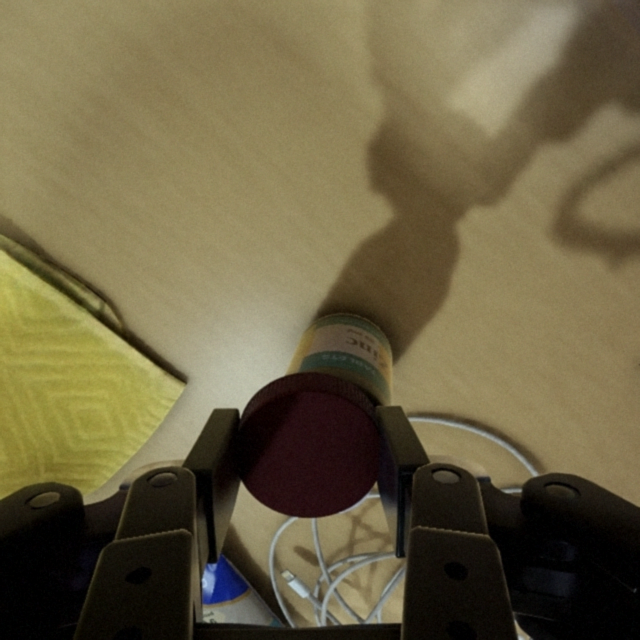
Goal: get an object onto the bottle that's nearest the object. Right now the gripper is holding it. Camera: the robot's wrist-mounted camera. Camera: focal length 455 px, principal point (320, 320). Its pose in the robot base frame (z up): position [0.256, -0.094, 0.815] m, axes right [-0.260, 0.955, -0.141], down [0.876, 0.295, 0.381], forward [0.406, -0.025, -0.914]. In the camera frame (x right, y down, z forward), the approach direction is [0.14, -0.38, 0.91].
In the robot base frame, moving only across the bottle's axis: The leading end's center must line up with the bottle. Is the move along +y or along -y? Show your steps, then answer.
Move right ≈ 5.8 mm, along [-0.08, 1.00, 0.00]
Move to the far side ≈ 21.1 mm, along [1.00, 0.08, 0.00]
y: 5.8 × 1.0 + 21.1 × 0.08 = 7.5 mm
Answer: +y

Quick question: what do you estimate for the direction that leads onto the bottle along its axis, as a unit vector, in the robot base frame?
[0.00, 0.00, -1.00]

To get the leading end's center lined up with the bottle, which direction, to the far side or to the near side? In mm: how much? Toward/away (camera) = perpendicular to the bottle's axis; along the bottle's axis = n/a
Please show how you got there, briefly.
Leading end at (309, 436), bottle at (320, 473)
Gap along the axis ≈ 9.5 mm
Pushed straight on, it lands at (314, 417)
Its miss has a component of 53.4 px to the near side
Scale that way ≈ 2.53 px/mm
Offset = 53.4 / 2.53 = 21.1 mm
Answer: far side, 21.1 mm

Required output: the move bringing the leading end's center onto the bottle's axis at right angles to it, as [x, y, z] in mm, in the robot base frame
[20.6, 7.5, 0.0]

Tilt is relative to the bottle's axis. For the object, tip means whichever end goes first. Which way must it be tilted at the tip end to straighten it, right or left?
right

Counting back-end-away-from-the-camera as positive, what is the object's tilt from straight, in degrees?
-6 degrees

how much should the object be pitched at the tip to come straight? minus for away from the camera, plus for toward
+6°

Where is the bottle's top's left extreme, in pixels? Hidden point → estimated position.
(267, 460)

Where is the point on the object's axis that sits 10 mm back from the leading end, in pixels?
(309, 457)

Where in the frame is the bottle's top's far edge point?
(310, 513)

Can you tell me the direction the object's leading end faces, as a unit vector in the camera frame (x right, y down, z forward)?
[-0.01, -0.32, 0.95]

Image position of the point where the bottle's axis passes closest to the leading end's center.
(316, 495)

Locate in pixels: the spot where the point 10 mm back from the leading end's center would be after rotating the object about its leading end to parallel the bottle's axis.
(303, 459)
